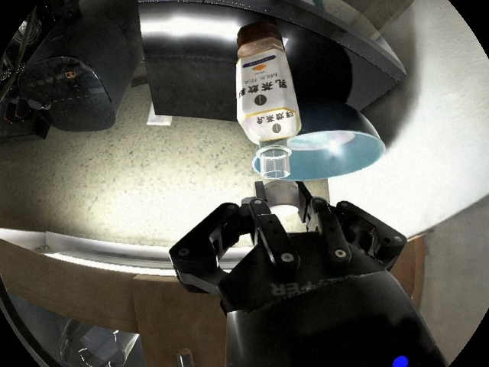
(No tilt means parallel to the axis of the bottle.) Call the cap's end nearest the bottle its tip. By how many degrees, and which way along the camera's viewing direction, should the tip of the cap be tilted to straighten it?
12° toward the camera
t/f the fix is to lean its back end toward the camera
false
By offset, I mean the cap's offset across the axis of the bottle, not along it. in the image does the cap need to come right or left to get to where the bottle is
left
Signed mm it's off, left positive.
-3 mm
